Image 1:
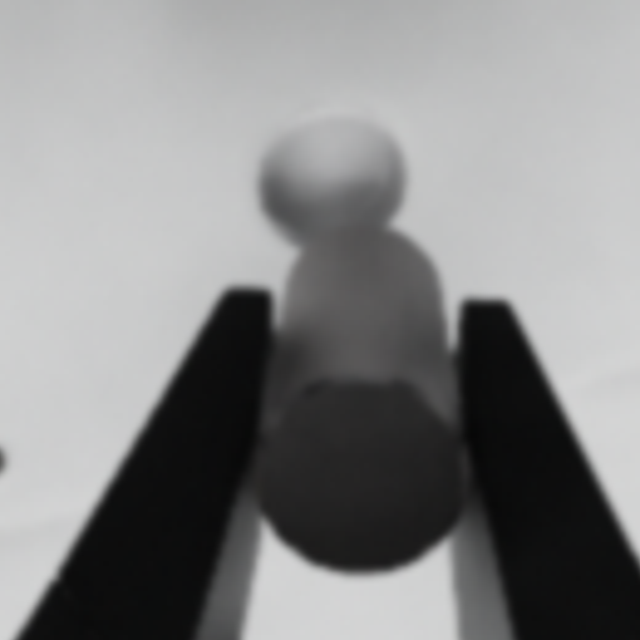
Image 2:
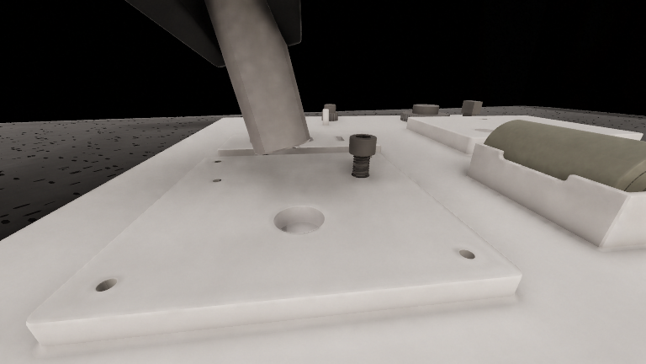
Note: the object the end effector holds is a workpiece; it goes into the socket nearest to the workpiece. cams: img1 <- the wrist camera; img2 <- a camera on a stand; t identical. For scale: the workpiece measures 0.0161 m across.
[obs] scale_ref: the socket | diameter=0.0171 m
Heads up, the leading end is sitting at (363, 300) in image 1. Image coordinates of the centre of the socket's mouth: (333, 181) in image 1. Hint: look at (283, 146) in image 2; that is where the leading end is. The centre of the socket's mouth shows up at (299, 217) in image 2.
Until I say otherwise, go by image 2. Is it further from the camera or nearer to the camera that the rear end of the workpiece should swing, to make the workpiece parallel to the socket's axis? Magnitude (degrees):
nearer, 8 deg
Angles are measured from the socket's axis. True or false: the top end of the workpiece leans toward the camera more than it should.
False
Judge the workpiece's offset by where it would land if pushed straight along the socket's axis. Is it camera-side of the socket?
Yes.
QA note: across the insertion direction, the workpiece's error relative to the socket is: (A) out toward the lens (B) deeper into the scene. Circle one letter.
A
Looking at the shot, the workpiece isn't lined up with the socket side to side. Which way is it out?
Left
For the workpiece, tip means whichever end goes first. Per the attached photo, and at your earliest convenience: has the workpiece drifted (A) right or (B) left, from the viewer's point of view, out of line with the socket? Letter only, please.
B
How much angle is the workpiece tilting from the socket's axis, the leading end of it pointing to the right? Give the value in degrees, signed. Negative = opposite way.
13
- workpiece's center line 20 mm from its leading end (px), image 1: (362, 360)
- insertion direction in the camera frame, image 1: [-0.23, -0.34, 0.91]
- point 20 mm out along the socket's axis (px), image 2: (297, 162)
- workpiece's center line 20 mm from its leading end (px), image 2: (261, 71)
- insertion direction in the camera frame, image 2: [0.00, 0.92, 0.40]
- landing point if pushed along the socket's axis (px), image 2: (288, 225)
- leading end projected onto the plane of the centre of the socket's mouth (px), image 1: (307, 220)
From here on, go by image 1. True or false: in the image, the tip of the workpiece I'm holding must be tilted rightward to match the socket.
False
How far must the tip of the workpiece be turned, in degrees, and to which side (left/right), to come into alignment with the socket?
14 degrees, left
